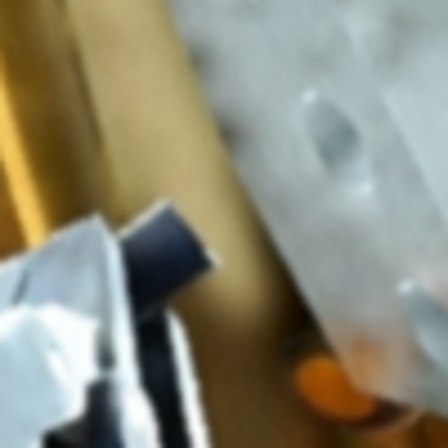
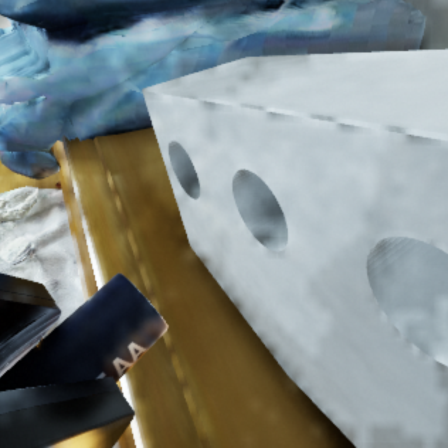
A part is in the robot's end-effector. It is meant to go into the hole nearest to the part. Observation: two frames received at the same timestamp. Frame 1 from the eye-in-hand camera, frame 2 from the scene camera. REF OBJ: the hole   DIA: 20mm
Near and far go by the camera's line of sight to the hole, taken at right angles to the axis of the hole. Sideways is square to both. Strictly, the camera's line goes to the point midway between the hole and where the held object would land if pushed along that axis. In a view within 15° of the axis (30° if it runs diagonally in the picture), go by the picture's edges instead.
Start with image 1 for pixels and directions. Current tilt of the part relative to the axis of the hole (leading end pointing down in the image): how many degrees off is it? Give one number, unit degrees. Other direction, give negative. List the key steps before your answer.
Leading end at (194, 230)
10 mm back along its center line: (147, 265)
If it were straight, that would be at (144, 260)
The difference has a component of 6.1 px down in the image
At about 5.9 px/mm, that's 6.1 / 5.9 = 1.0 mm
Its back end leans asin(1.0 / 10) = 6° that way, so its leading end points up in the image
Answer: -6
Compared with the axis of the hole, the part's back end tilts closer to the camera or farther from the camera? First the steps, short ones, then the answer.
If it were straight, the part would be seen about 76° from end-on
It's seen about 89° from end-on
Its back end leans 89 - 76 = 13° farther from the camera, so its leading end points closer to the camera
Answer: Farther
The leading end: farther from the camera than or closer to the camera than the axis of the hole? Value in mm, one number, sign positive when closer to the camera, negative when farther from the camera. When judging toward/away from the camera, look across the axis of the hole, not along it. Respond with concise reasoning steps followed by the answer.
Image 1: leading end at (194, 230), hole at (336, 142)
Image 2: leading end at (144, 298), hole at (257, 210)
Let g be the gap along the axis, d the offset away from image 1's camera, and s the offset downward in image 1
s ≈ 0.3 mm
In image 1 it looks 28.5 mm out along the axis: 0.92 g + 0.4 d = 28.5
In image 2 it looks 4.4 mm across the axis (down is positive): 0.91 d + 0.42 s = 4.4
Solving: g = 28.9 mm, d = 4.7 mm
Answer: -4.7
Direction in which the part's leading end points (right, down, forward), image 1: [0.80, -0.59, 0.14]
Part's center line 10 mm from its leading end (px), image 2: (100, 341)
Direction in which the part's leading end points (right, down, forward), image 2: [0.67, -0.59, 0.46]
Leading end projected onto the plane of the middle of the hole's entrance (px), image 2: (264, 229)
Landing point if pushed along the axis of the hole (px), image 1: (328, 149)
